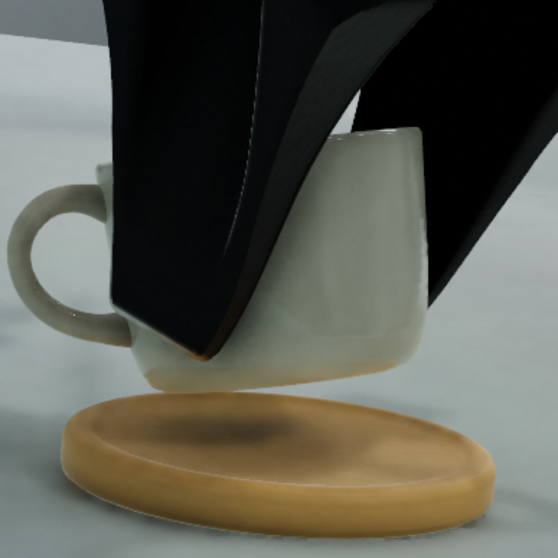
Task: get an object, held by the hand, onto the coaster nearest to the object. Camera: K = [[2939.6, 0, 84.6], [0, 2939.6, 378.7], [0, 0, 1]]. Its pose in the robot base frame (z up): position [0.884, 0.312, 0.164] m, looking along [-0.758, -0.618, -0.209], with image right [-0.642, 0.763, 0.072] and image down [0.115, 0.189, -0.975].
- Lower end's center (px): (281, 380)
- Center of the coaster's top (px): (278, 443)
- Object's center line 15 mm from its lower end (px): (273, 292)
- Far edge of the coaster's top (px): (282, 398)
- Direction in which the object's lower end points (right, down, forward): [0.10, 0.99, 0.06]
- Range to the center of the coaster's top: 50.0 cm
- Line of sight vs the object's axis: 86°
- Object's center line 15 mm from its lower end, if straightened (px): (289, 293)
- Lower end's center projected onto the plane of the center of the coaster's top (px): (276, 439)
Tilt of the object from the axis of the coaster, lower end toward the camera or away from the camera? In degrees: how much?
Toward, 8°
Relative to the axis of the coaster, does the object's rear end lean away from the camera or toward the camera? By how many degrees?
Away, 8°
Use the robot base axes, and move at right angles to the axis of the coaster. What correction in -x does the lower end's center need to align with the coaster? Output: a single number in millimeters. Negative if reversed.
-2
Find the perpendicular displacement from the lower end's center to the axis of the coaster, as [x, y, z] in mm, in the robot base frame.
[2.5, 2.3, 0.0]
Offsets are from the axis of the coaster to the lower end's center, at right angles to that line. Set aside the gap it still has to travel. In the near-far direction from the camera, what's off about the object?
It's too far from the camera.
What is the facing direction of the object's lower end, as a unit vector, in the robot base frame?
[0.01, 0.23, -0.97]
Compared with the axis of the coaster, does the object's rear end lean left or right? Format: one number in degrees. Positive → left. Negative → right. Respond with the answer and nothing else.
+10
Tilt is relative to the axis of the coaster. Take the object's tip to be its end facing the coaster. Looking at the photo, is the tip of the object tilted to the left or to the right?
To the right.
